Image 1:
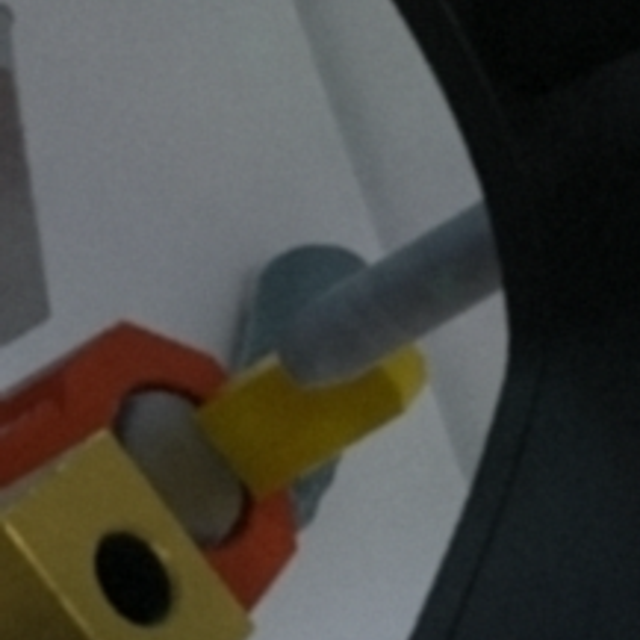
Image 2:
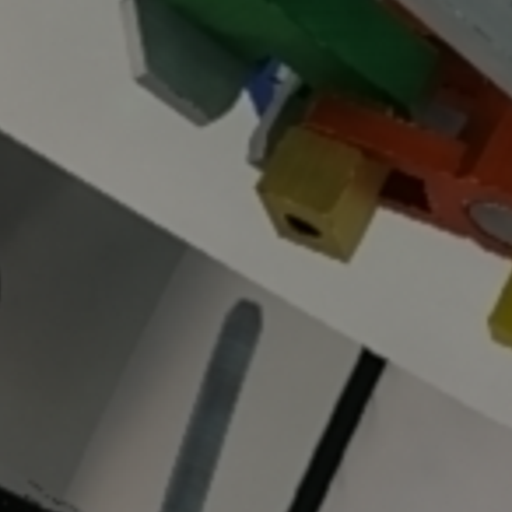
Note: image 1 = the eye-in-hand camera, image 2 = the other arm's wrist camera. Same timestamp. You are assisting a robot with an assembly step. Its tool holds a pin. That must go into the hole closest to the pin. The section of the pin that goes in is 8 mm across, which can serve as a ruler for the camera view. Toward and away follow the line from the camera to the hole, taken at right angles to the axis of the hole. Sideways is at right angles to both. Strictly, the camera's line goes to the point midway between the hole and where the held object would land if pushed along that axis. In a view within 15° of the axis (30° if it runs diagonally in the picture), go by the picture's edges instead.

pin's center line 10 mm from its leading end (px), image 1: (392, 304)
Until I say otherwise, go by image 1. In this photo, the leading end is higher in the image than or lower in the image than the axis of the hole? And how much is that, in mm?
9.1 mm higher
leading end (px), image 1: (291, 364)
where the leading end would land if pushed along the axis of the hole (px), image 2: (299, 210)
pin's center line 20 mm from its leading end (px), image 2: (217, 397)
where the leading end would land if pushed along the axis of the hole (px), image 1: (83, 490)
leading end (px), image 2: (250, 303)
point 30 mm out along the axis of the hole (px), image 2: (237, 353)
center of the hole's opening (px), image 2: (302, 227)
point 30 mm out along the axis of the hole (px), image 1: (424, 402)
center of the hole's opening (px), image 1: (137, 576)
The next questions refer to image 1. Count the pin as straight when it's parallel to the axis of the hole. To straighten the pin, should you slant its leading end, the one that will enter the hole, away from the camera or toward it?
away
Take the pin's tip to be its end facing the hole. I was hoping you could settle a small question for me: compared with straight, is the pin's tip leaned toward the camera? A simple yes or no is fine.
Yes
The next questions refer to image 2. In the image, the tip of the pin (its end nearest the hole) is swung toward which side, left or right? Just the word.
left
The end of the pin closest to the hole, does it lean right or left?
It leans left.
